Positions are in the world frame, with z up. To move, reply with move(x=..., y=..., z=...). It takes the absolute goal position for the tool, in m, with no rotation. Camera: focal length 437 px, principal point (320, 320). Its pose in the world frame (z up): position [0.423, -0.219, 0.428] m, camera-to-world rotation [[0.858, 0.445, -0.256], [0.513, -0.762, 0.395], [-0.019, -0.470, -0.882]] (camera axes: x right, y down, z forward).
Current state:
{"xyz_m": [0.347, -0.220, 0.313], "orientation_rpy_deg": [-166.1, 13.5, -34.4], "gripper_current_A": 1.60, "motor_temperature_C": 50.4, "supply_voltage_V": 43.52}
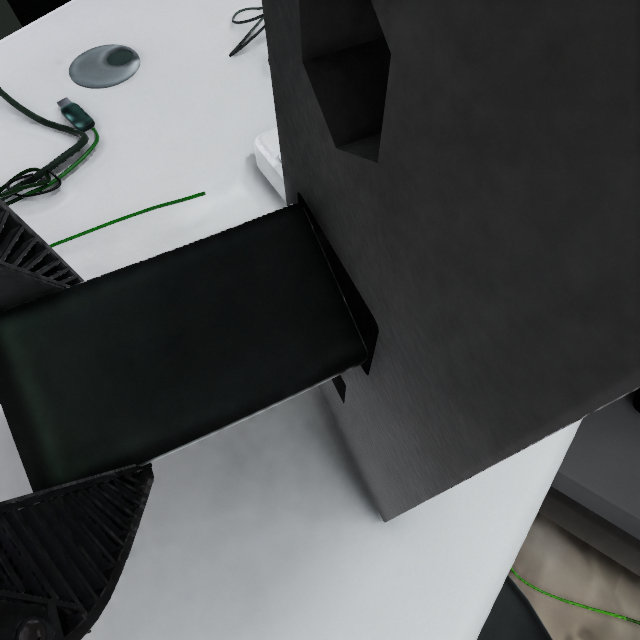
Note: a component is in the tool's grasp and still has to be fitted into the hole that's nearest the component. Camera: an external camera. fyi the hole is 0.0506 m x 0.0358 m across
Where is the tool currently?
[0.347, -0.220, 0.313]

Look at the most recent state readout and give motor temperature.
50.4 C
